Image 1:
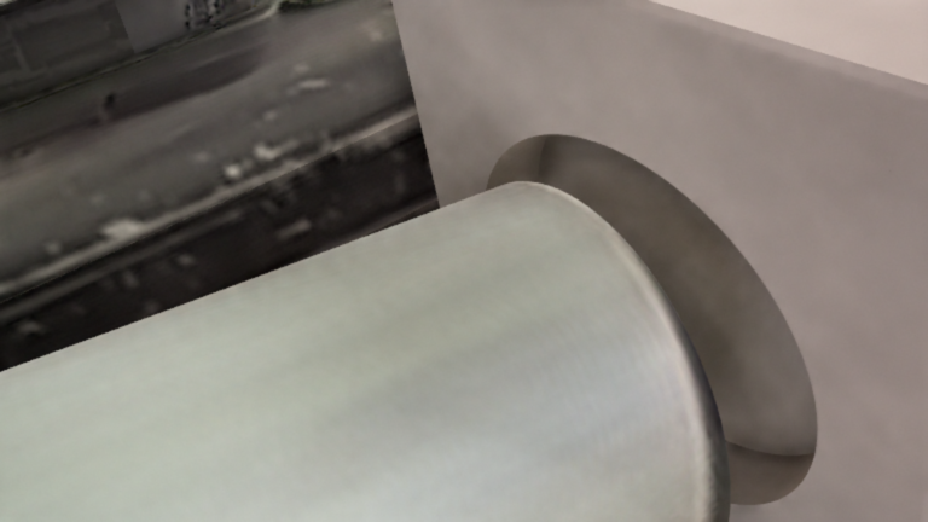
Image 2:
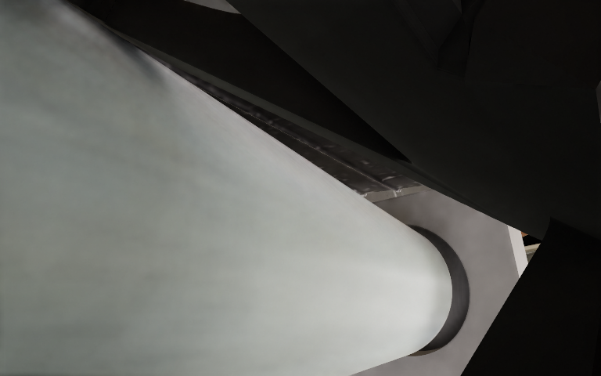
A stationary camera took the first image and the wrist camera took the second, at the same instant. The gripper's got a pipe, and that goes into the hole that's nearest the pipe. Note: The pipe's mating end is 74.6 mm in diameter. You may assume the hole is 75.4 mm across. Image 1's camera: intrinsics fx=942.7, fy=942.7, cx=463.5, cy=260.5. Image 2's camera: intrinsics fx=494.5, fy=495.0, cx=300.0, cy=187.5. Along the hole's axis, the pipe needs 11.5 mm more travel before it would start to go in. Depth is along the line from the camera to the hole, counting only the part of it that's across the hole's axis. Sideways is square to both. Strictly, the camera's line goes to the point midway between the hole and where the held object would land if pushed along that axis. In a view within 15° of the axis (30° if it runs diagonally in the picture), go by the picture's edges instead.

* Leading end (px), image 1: (576, 384)
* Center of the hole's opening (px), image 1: (627, 328)
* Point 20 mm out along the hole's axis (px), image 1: (545, 394)
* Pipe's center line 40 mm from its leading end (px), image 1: (376, 485)
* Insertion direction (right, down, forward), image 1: [0.75, -0.52, 0.41]
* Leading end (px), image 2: (383, 288)
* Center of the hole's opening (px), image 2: (402, 289)
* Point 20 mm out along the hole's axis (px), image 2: (388, 292)
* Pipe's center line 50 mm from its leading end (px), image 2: (354, 284)
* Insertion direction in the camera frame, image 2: [0.55, 0.07, 0.83]
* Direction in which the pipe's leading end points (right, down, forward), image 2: [0.42, 0.22, 0.88]
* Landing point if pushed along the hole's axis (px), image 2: (391, 286)
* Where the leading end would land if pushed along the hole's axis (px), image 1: (621, 347)

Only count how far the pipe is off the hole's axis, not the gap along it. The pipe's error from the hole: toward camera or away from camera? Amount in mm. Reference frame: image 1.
Away from camera, 6.3 mm.

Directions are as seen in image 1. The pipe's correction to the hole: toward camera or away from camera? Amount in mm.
Toward camera, 6.3 mm.

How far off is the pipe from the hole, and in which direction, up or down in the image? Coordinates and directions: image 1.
2.0 mm down

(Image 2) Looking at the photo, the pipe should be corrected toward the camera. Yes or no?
Yes

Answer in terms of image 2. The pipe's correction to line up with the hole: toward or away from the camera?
Toward
